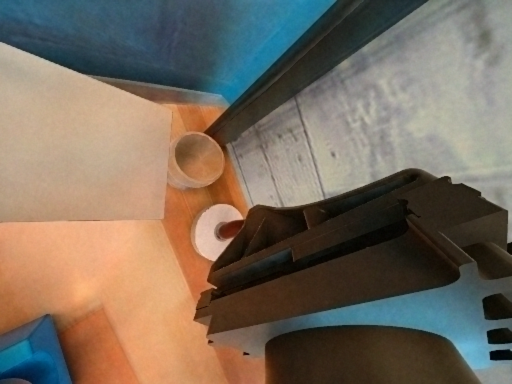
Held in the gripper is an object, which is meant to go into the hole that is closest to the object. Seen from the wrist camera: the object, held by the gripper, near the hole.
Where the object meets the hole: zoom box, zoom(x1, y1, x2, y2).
zoom(180, 180, 280, 280)
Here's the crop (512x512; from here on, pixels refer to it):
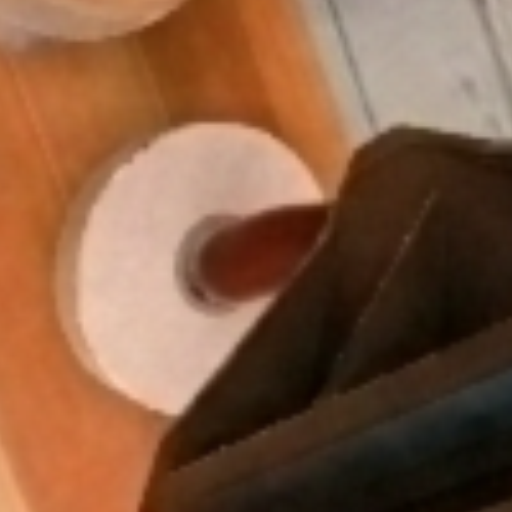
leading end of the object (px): (221, 267)
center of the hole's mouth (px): (221, 263)
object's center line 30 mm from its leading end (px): (307, 240)
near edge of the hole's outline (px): (183, 258)
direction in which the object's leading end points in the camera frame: [-0.73, 0.34, 0.60]
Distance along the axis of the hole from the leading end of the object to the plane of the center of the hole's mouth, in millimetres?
Unclear at this size: probably 0 to 13 mm. A closer look would settle it.
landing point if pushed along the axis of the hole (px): (213, 266)
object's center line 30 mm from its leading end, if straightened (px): (292, 277)
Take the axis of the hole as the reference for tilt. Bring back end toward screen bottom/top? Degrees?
Toward screen bottom, 15°
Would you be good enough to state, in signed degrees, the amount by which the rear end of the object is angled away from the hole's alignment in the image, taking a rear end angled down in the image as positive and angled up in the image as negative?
-15°
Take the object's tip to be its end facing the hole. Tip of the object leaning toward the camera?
Yes
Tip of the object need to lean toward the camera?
No
